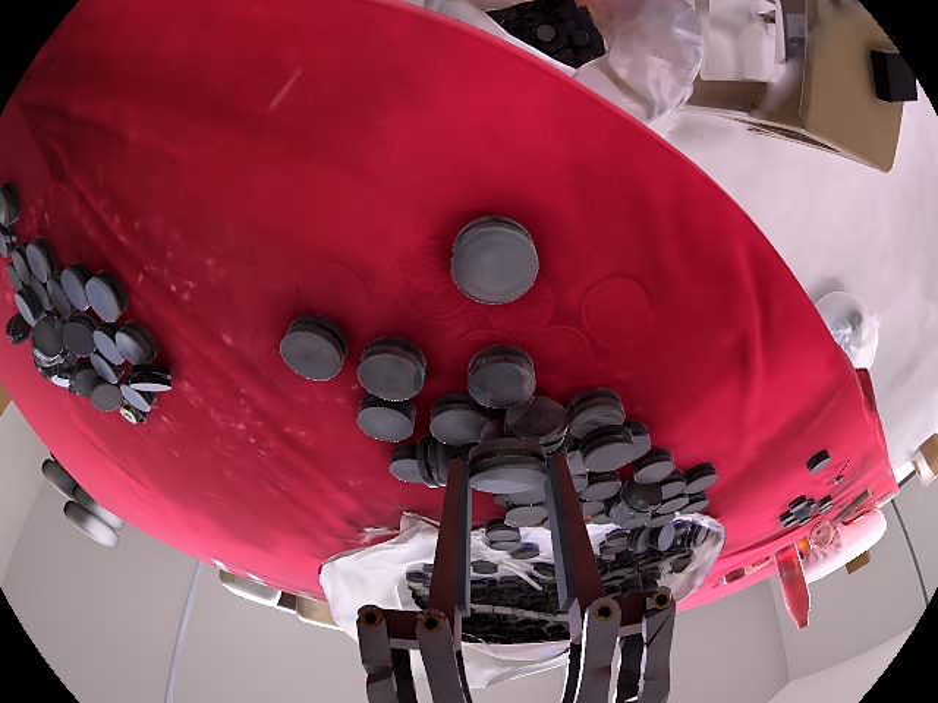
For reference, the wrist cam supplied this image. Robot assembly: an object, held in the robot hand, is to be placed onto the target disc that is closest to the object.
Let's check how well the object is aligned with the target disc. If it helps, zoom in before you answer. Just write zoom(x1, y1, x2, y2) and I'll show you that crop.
zoom(420, 340, 590, 510)
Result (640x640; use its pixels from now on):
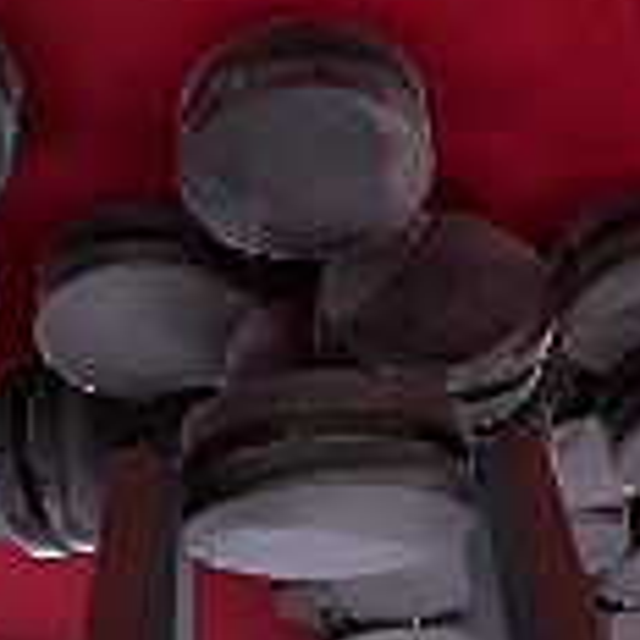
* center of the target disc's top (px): (306,178)
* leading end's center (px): (324,430)
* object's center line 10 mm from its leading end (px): (328,511)
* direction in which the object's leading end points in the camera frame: [0.00, -0.77, 0.64]
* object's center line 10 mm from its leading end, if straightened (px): (327,505)
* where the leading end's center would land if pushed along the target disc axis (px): (312,203)
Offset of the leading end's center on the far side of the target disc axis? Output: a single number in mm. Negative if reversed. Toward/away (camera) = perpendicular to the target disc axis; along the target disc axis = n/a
5.0
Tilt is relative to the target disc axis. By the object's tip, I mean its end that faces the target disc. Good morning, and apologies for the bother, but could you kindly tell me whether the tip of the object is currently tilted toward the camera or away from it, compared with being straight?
Toward
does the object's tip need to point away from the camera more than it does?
yes
